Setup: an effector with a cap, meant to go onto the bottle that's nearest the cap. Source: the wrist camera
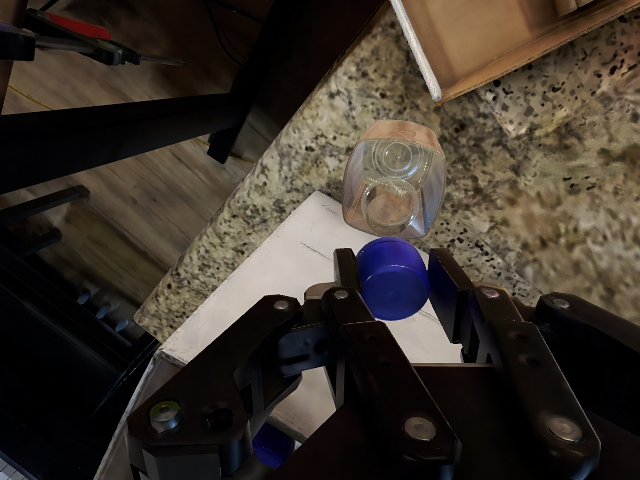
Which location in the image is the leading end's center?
[386, 264]
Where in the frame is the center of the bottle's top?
[388, 215]
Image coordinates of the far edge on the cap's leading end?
[381, 291]
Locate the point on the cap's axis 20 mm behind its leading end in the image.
[393, 293]
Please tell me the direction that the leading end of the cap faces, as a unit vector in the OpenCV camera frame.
[0.00, -0.52, 0.86]
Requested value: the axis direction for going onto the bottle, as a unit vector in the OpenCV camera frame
[0.20, -0.36, 0.91]
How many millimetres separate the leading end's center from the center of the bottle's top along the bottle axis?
37.0 mm
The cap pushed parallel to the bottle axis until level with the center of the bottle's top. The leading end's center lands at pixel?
[390, 235]
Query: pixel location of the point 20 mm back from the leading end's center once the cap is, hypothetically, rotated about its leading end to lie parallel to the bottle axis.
[383, 285]
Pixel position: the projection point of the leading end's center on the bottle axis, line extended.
[383, 241]
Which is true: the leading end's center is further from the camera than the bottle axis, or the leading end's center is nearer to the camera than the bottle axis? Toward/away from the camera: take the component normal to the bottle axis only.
Further
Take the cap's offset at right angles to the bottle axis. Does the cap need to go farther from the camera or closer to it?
Closer to the camera, by 10.6 mm.
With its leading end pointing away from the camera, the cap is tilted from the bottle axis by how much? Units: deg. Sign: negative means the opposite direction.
-9
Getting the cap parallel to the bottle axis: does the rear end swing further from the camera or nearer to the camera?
Nearer
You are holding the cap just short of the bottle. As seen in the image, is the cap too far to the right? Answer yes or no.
Yes
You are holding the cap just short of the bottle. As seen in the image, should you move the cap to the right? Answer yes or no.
No
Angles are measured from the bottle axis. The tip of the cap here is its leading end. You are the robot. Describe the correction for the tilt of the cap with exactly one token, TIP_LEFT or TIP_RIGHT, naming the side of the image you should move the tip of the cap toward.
TIP_RIGHT
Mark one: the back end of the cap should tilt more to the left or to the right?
left
